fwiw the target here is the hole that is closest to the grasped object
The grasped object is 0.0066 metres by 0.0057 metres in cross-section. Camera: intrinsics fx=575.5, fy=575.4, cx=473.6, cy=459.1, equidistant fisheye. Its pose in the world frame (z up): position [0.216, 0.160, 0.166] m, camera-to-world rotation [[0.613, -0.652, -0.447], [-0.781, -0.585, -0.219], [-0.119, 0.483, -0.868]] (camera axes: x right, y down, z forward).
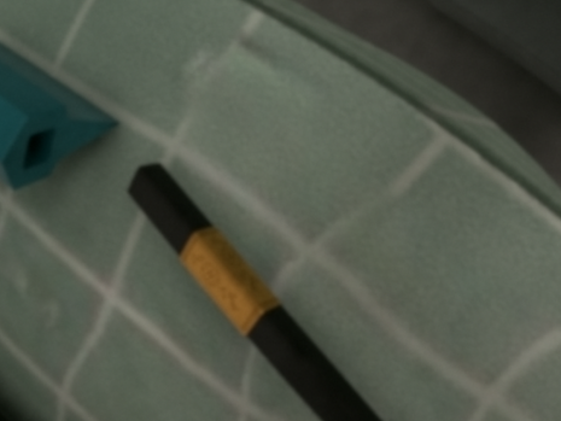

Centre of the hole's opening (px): [39, 148]
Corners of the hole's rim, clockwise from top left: [28, 135], [56, 126], [48, 161], [22, 171]
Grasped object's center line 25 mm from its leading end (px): [222, 271]
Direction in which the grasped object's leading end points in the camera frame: [-0.65, -0.74, -0.18]
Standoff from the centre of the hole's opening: 29.1 mm
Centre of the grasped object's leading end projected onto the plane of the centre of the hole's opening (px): [48, 108]
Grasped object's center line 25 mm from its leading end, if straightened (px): [244, 250]
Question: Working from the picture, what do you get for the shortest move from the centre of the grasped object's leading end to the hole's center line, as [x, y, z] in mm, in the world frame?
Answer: [-8.9, 0.0, -1.6]
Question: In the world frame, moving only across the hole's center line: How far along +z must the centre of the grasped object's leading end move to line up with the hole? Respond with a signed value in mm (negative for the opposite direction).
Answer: -1.6
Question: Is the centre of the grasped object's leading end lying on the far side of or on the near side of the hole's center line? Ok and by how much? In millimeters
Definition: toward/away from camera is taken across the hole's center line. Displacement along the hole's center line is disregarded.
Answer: 5.4 mm to the near side
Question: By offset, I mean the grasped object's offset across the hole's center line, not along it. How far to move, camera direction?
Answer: 5.4 mm away from the camera.
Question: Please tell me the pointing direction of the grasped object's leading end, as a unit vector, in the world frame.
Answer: [0.16, 0.98, -0.12]
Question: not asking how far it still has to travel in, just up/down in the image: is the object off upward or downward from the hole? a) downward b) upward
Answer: b
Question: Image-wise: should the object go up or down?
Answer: Down
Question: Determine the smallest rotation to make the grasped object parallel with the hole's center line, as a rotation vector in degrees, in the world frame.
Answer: [7, 0, 9]
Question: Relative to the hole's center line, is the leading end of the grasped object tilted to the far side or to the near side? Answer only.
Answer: Far side
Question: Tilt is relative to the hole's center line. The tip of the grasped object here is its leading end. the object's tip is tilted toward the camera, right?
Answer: no
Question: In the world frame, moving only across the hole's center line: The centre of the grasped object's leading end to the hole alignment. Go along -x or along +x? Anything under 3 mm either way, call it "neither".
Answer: -x
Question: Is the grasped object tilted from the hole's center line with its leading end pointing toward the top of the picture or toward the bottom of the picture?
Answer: Up
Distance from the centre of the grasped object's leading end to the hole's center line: 9.1 mm
